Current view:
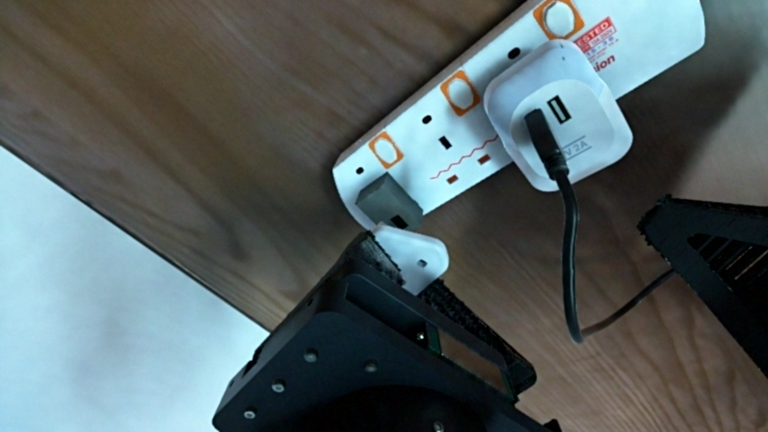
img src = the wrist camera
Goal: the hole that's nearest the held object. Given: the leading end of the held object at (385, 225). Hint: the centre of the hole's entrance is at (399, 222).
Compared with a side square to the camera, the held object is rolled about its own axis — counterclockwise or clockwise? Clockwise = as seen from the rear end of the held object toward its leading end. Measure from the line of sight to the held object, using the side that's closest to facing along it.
Clockwise
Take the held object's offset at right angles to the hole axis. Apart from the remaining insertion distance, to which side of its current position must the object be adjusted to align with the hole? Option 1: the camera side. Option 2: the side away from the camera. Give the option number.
2
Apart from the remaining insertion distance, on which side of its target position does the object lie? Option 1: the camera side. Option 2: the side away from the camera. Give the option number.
1
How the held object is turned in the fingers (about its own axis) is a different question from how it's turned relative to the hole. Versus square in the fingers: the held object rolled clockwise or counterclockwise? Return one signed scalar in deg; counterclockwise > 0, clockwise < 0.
+5
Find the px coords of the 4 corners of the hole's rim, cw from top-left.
(389, 219), (398, 214), (409, 225), (400, 230)
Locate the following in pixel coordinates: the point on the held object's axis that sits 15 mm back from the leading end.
(381, 240)
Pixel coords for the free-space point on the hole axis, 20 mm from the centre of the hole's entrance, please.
(395, 243)
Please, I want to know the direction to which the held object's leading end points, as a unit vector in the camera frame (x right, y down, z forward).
[0.15, -0.57, 0.81]
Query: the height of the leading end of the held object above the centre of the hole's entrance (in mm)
11.9 mm
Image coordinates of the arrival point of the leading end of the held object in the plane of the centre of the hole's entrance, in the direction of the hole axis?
(388, 213)
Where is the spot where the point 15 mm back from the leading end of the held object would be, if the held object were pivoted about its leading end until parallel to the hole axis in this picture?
(381, 241)
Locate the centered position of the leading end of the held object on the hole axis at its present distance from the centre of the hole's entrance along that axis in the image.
(396, 234)
